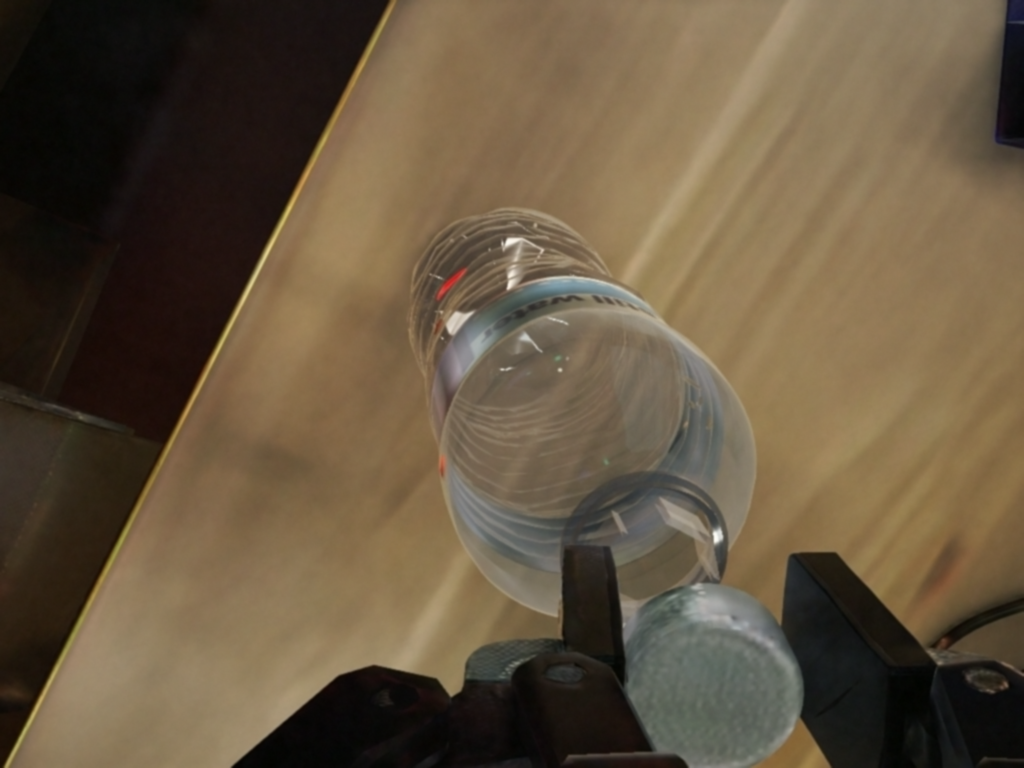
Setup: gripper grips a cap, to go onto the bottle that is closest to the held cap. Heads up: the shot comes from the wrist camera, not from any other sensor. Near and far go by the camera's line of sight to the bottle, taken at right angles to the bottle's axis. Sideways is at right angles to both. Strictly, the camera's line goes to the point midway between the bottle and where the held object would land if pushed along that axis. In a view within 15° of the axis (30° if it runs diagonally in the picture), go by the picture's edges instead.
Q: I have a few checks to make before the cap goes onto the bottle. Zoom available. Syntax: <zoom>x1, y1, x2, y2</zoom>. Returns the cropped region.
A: <zoom>580, 418, 930, 768</zoom>
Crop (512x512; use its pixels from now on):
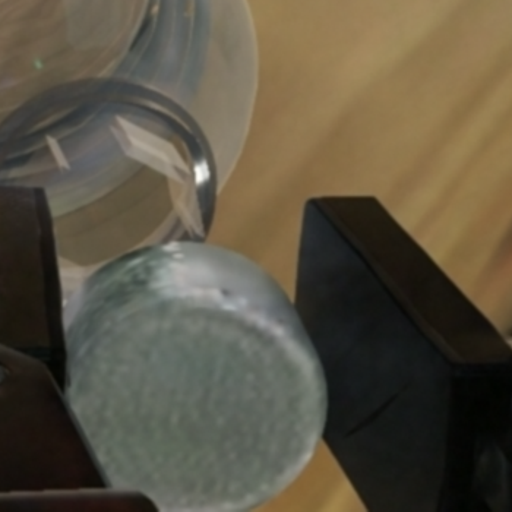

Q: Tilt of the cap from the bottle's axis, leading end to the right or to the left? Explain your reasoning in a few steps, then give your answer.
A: Leading end at [175, 355]
10 mm back along its center line: [195, 416]
If it were straight, that would be at [205, 414]
The difference has a component of 10.5 px to the left
At about 10.55 px/mm, that's 10.5 / 10.55 = 1.0 mm
Its tail end leans asin(1.0 / 10) = 6° that way, so its leading end points to the right
=> right

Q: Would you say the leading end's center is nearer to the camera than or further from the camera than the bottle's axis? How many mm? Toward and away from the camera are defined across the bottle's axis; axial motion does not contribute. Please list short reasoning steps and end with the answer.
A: Leading end at [175, 355], bottle at [114, 231]
Gap along the axis ≈ 20.9 mm
Pushed straight on, it lands at [122, 252]
Its miss has a component of 22.9 px further from the camera
Scale that way ≈ 7.69 px/mm
Offset = 22.9 / 7.69 = 3.0 mm
=> further, 3.0 mm

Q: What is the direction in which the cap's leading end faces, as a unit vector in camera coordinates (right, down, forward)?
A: [-0.03, -0.35, 0.94]

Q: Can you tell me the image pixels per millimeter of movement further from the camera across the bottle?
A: 7.7
